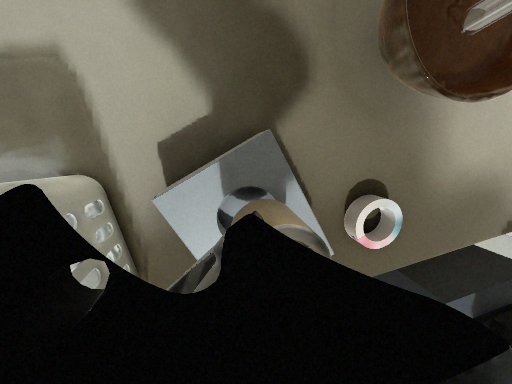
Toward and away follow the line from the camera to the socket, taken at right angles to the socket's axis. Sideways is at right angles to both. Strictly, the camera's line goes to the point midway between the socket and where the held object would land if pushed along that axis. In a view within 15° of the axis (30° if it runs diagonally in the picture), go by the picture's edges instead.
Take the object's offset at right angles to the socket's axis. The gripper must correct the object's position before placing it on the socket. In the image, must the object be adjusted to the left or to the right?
To the left

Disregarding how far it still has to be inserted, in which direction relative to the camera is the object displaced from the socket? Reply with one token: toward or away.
away

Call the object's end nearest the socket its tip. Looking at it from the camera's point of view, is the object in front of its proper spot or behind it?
behind
